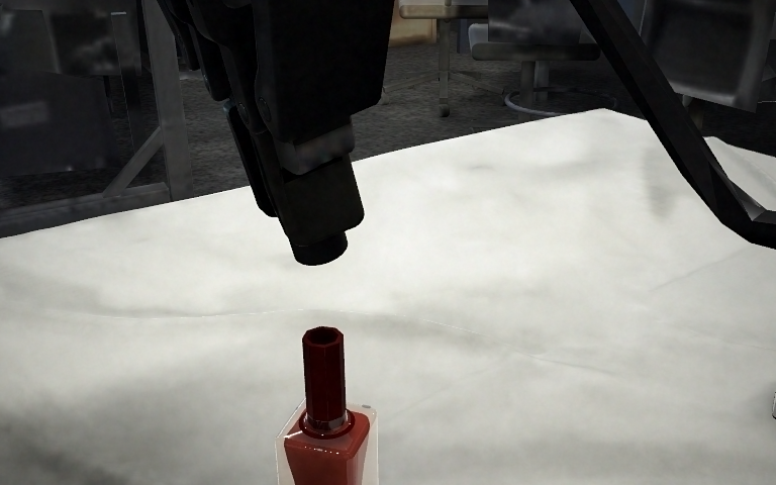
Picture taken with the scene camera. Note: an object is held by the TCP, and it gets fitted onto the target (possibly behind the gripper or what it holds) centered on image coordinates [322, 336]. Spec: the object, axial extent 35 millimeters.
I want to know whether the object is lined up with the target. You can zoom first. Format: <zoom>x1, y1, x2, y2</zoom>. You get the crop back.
<zoom>230, 180, 440, 390</zoom>
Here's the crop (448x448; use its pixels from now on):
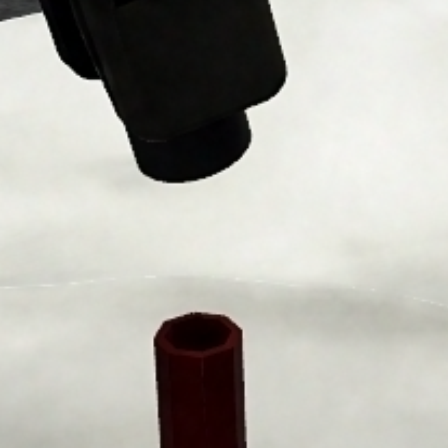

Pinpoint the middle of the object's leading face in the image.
[194, 149]

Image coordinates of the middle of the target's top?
[198, 334]

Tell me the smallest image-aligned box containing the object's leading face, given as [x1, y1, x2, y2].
[137, 116, 252, 184]

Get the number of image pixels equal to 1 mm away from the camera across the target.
3.6

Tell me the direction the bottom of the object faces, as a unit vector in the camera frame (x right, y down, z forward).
[0.20, 0.82, 0.53]

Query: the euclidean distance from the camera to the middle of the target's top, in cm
24.9 cm

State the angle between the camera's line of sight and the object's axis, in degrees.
58°

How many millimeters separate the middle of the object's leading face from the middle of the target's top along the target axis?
25.6 mm

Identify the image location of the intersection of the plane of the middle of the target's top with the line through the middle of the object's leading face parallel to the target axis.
[202, 305]

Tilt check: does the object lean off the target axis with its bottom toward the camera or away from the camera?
Away

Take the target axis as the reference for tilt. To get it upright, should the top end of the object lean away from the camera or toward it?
away

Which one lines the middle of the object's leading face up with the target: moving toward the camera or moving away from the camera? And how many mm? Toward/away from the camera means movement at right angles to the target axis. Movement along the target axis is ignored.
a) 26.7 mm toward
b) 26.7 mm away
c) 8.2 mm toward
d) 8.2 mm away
c

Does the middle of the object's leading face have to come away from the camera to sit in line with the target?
No
